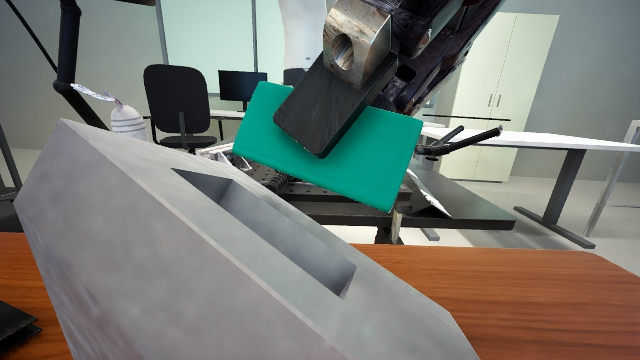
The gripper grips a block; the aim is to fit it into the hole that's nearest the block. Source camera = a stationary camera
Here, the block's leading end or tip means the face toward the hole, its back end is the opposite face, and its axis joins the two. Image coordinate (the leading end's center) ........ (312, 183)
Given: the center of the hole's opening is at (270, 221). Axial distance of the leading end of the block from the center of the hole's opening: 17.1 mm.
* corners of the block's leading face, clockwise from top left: (227, 151), (267, 165), (389, 212), (390, 213)
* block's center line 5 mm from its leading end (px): (317, 171)
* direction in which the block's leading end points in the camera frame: [-0.35, 0.93, -0.01]
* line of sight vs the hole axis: 74 deg
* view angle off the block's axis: 89 deg
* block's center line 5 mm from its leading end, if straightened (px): (319, 172)
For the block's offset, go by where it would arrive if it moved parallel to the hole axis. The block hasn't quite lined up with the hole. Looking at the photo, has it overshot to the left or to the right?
It has overshot to the right.
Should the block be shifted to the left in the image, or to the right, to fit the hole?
It should be shifted to the left.
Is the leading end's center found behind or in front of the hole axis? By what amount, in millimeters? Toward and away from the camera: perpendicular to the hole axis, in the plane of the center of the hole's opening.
behind, 11.8 mm
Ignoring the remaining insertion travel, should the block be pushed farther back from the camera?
No.
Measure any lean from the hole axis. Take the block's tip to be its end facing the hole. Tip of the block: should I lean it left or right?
Left.
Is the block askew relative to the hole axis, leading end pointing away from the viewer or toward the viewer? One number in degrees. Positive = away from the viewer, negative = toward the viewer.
-3
